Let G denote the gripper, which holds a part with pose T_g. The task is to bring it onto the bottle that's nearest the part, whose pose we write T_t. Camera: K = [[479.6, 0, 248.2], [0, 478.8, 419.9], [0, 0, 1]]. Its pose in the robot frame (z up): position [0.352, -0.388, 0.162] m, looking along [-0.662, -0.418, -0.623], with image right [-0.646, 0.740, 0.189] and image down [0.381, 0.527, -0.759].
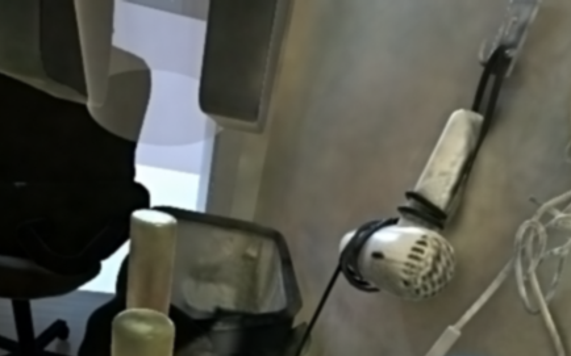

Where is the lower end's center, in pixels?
[159, 105]
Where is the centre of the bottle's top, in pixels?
[144, 321]
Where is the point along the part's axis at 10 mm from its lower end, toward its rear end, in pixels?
[157, 27]
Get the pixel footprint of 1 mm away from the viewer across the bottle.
2.5
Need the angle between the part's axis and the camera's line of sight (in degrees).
62.6
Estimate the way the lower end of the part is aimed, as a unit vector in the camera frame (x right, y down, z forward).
[-0.14, 0.50, 0.86]
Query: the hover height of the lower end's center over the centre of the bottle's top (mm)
35.7
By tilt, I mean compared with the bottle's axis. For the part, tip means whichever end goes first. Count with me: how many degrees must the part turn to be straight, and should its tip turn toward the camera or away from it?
20.0 degrees, toward the camera.
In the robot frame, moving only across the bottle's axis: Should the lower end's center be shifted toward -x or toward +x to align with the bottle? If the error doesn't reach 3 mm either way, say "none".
none
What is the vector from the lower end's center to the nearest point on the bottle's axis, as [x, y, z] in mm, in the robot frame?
[2.0, 1.8, 0.0]
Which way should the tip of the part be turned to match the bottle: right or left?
Left
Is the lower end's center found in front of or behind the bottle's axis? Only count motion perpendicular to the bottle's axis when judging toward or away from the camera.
Behind
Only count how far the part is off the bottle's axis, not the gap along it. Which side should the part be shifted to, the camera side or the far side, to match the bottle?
The camera side, 2.6 mm.
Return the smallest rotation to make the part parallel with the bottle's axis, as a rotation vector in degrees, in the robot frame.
[12, -17, 0]
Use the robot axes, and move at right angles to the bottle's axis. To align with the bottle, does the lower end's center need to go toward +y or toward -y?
+y
